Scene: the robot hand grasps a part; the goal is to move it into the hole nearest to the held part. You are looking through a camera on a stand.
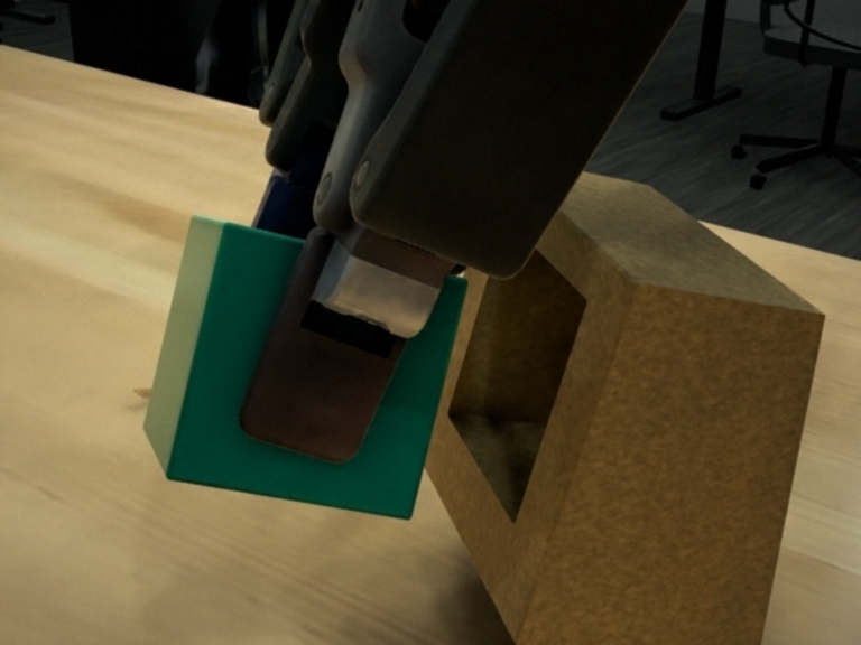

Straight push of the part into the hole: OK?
No. Tilt the part's back end 4 deg down in the image, pivoting on its leading end. Roll it 16 deg clockwise, as seen from its back end. Move the part 6.3 mm up in the image. Then slide it straight in.
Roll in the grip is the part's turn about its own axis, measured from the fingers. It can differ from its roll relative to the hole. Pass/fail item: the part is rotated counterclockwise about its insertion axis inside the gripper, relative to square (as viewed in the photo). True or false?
True
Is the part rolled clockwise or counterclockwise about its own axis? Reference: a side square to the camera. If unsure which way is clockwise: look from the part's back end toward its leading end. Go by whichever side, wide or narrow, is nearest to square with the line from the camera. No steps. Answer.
clockwise
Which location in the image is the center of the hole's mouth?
(509,364)
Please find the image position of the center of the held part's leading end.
(405,382)
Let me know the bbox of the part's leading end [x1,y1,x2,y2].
[351, 261, 470, 523]
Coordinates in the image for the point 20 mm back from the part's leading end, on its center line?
(307,361)
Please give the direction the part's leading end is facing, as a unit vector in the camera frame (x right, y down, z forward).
[0.92, 0.21, 0.32]
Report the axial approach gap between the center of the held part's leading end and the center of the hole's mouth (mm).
21.5 mm
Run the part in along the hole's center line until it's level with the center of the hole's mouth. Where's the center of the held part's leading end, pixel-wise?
(506,395)
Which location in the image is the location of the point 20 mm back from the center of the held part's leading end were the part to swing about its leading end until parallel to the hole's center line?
(306,368)
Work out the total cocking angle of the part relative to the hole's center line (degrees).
4 deg
